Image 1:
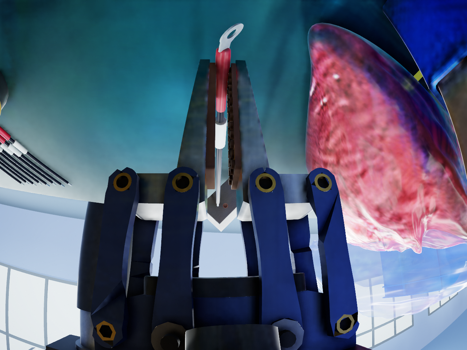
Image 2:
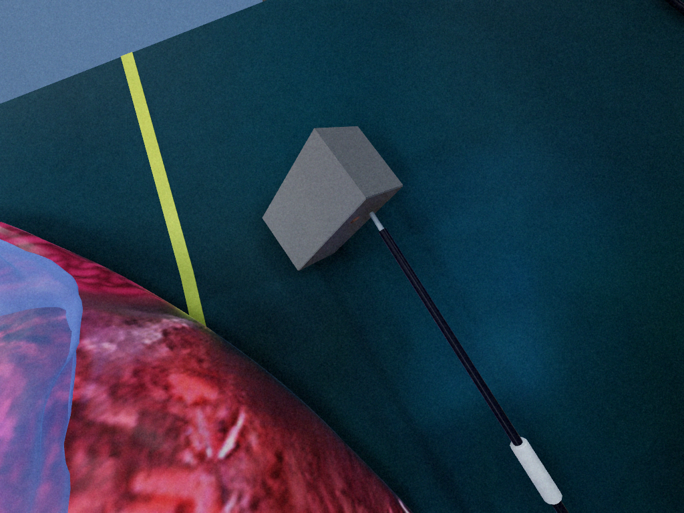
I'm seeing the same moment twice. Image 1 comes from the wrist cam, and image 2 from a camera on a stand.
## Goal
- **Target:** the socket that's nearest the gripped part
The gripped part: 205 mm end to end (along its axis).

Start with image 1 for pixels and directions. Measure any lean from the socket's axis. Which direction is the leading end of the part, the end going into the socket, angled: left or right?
left

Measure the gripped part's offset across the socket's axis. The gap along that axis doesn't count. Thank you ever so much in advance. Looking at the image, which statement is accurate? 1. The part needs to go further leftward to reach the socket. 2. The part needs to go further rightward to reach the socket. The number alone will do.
2

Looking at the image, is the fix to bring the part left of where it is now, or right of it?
The fix is to bring it right.

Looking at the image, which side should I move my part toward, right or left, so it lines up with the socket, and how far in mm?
Right, 8.3 mm
